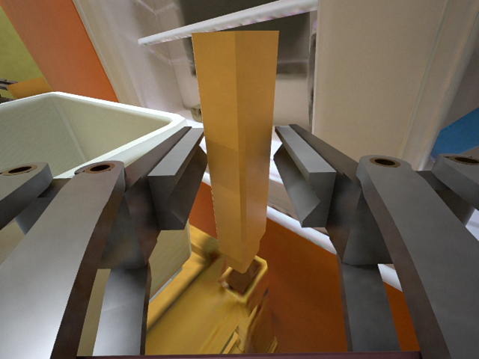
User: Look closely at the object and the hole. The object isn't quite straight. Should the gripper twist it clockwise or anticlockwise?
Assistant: clockwise
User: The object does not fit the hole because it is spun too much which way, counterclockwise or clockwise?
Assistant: counterclockwise
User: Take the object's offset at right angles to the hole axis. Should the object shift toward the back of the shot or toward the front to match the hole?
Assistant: Toward the front
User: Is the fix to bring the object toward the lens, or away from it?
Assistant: Toward the lens, 5 mm.
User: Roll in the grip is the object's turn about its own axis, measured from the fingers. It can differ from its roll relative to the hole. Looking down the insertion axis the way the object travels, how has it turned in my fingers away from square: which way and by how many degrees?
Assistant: Clockwise, 31 degrees
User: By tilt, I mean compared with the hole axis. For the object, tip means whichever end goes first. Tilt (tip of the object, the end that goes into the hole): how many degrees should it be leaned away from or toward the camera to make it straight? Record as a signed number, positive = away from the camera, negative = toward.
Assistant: -2°
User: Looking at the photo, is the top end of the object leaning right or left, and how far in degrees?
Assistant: Right, 7°
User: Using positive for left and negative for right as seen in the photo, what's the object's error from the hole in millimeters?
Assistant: -4 mm
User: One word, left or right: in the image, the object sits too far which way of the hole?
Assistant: right
